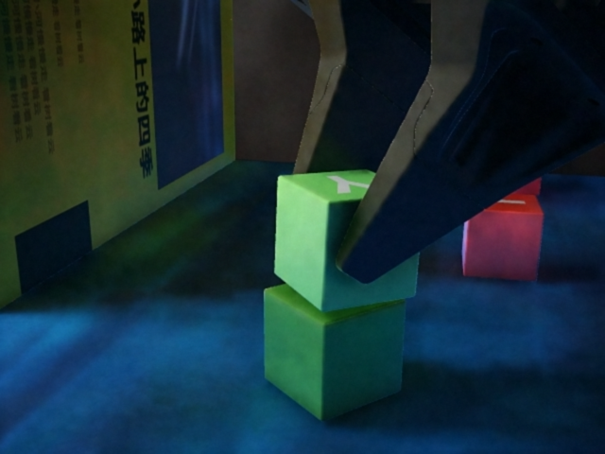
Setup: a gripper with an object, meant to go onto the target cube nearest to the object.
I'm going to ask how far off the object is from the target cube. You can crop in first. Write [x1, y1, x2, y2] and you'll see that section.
[190, 130, 500, 440]
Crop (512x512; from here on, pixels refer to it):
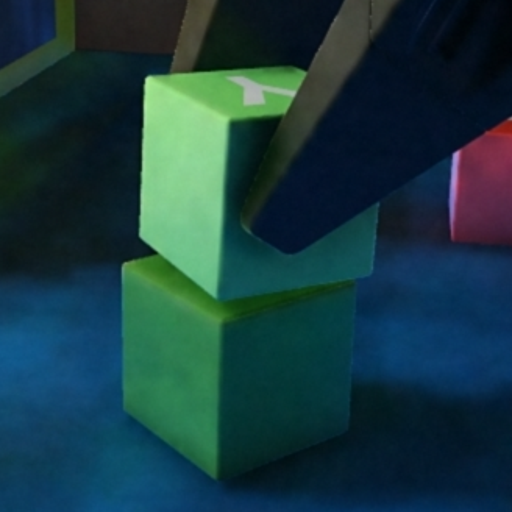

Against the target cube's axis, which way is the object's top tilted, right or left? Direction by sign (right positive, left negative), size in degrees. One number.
2

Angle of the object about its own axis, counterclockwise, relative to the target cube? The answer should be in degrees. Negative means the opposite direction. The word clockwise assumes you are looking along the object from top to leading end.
-9

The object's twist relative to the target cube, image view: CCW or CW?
CW

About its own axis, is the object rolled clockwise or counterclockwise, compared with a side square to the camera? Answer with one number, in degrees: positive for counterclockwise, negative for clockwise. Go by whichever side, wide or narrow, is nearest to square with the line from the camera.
31

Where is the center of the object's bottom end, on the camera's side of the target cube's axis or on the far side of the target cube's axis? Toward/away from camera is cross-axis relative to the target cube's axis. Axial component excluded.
camera's side

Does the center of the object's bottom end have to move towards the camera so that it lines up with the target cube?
no
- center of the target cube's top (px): x=237, y=270
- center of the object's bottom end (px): x=252, y=257
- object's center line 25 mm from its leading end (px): x=261, y=117
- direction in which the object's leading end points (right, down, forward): [-0.04, 0.95, 0.30]
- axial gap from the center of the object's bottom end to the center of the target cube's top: 3.4 mm
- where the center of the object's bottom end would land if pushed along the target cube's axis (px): x=251, y=275
